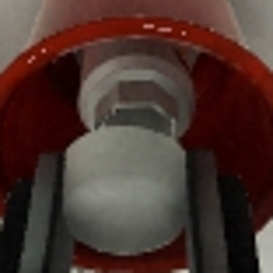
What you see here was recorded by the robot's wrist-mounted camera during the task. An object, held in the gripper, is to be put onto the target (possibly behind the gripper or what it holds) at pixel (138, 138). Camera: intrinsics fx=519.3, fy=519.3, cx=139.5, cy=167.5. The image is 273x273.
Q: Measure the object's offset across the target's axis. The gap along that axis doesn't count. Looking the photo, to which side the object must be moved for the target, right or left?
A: Right

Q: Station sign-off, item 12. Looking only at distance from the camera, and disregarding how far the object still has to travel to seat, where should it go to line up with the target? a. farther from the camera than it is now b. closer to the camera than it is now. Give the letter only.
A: a

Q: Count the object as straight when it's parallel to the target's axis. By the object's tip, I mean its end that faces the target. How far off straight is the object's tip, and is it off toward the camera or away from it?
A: 11°, toward the camera
